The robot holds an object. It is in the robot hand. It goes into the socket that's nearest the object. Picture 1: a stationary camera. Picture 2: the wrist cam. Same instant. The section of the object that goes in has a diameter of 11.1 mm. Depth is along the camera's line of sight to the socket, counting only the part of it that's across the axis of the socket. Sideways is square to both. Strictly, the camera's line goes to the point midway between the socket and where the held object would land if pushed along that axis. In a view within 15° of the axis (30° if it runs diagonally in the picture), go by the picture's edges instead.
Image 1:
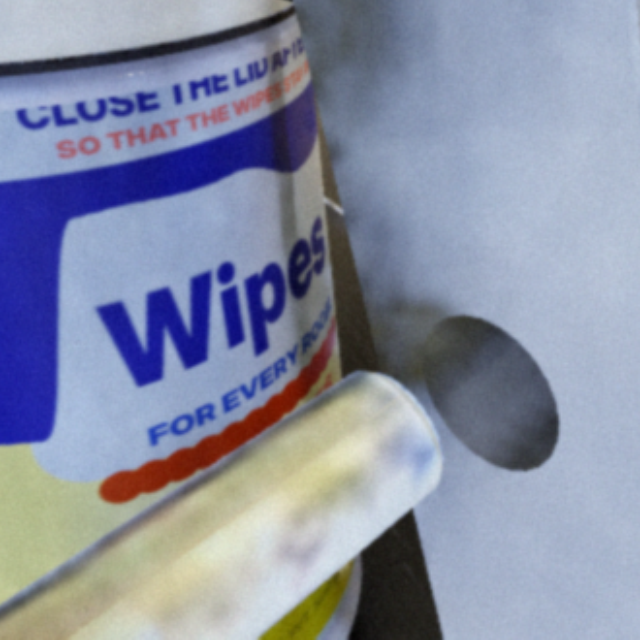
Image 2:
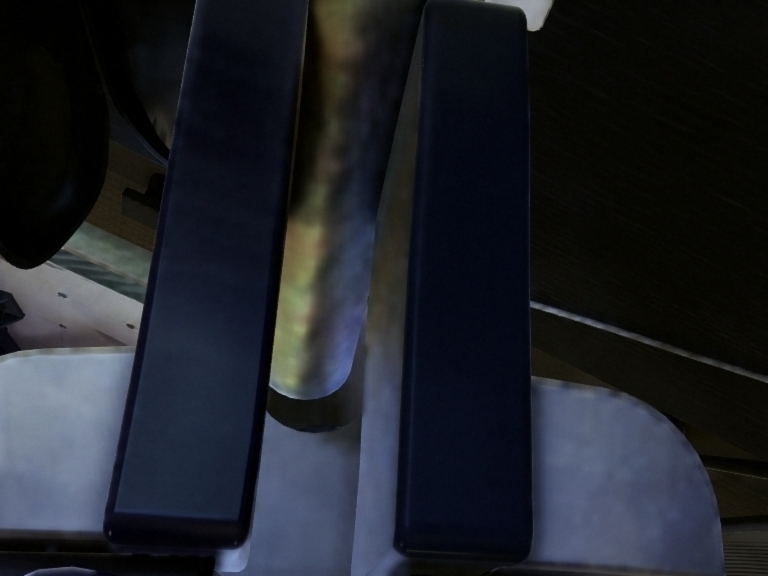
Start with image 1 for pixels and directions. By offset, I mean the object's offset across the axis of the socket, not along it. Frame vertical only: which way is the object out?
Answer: Toward the top

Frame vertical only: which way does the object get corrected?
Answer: Toward the bottom

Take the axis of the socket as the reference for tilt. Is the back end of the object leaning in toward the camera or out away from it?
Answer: away

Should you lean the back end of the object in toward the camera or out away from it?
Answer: toward

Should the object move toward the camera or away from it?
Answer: away

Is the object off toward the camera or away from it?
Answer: toward
